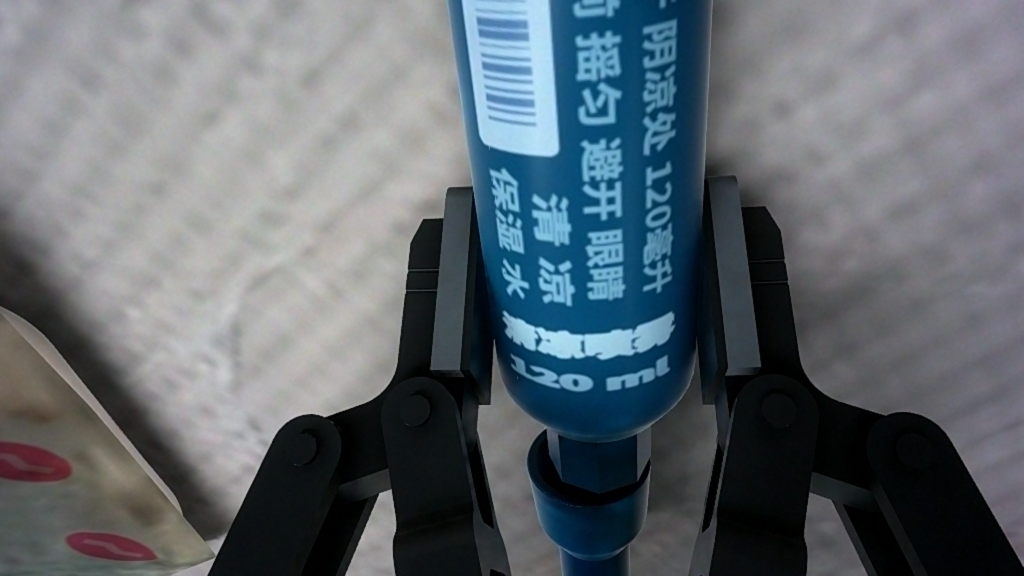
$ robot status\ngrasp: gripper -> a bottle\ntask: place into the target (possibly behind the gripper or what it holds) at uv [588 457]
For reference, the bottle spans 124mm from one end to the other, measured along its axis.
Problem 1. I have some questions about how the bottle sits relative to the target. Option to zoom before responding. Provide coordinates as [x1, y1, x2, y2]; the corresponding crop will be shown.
[390, 0, 920, 530]
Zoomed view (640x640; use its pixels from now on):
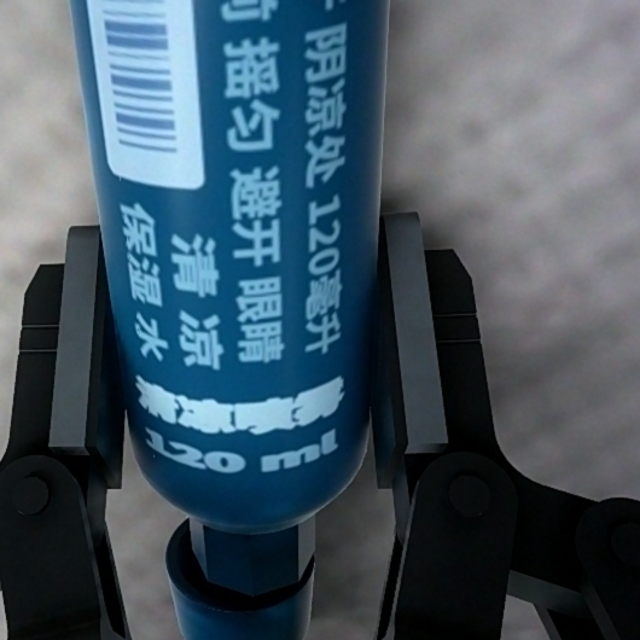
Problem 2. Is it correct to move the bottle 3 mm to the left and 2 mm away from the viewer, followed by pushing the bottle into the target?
Yes. It's already straight, so go ahead.
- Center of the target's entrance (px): [239, 552]
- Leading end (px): [253, 549]
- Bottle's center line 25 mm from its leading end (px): [248, 443]
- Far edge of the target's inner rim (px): [236, 507]
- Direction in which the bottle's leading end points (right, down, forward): [0.10, 0.83, 0.54]
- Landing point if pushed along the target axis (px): [253, 560]
